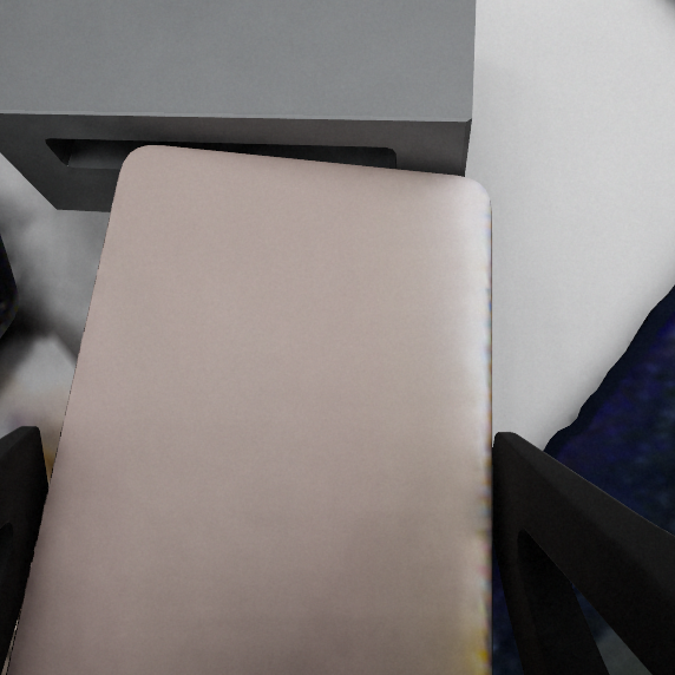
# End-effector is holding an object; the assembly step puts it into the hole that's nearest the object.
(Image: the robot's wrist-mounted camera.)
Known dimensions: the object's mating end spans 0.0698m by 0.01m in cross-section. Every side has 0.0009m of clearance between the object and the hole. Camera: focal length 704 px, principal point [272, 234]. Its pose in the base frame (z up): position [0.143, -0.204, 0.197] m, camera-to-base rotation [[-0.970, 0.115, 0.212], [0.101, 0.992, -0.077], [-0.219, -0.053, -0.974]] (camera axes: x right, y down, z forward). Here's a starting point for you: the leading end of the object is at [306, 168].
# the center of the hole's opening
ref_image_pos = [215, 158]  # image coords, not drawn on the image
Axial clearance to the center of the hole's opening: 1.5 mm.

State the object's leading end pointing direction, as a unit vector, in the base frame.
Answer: [-0.14, -0.93, -0.35]

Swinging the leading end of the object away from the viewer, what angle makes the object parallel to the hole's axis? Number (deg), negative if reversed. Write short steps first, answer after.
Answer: If it were straight, the object would be seen about 61° from end-on
It's seen about 62° from end-on
Its tail end leans 62 - 61 = 1° away from the viewer, so its leading end points toward the viewer
So: 1

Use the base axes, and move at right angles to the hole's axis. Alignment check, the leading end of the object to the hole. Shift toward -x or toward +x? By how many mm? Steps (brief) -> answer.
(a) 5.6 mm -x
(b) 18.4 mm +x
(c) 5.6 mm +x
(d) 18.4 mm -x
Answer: Move to the right ≈ -18.0 mm, along [-0.93, 0.27, -0.26]
Move away from the viewer ≈ 4.9 mm, along [0.34, 0.31, -0.89]
x: -18.0 × -0.93 + 4.9 × 0.34 = 18.4 mm
So: b

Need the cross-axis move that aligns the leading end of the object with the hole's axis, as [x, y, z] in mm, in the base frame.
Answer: [18.3, -3.3, 0.3]

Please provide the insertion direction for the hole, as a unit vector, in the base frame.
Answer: [-0.16, -0.91, -0.37]

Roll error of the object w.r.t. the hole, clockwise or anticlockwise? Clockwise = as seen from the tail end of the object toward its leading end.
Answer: clockwise

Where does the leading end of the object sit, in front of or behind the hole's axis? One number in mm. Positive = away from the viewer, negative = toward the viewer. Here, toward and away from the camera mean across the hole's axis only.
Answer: -4.9

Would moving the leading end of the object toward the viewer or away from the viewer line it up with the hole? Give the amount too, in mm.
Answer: away, 4.9 mm
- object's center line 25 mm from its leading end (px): [292, 290]
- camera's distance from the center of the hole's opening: 14.2 cm
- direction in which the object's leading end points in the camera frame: [0.12, -0.92, 0.38]
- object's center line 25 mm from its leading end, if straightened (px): [289, 289]
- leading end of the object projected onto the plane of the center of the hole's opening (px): [307, 162]
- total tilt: 2 degrees
